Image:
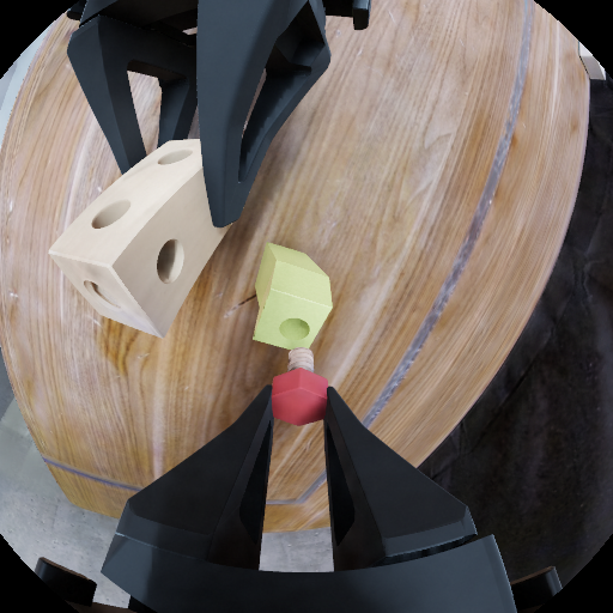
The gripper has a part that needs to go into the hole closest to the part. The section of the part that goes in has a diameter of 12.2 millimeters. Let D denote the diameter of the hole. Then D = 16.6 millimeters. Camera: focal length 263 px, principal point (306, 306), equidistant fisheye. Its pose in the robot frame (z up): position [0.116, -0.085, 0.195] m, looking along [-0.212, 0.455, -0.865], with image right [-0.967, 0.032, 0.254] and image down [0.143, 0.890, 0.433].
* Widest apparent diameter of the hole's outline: 31 px
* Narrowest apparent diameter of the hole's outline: 22 px
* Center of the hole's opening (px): (294, 329)
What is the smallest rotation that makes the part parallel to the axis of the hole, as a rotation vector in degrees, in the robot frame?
[-8, 0, 2]
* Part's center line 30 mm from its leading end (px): (299, 403)
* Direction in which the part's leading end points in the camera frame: [0.00, -0.51, 0.86]
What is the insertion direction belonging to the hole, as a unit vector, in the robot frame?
[-0.26, -0.20, -0.94]
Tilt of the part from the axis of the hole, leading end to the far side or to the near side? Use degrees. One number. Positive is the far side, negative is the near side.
8
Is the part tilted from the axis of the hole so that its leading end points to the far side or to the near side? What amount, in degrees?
Far side, 8°
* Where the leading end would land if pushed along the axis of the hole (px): (301, 329)
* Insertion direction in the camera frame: [0.01, -0.62, 0.78]
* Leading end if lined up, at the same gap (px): (293, 355)
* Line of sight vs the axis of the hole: 44°
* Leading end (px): (301, 355)
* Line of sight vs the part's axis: 41°
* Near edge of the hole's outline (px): (294, 318)
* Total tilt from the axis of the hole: 8°
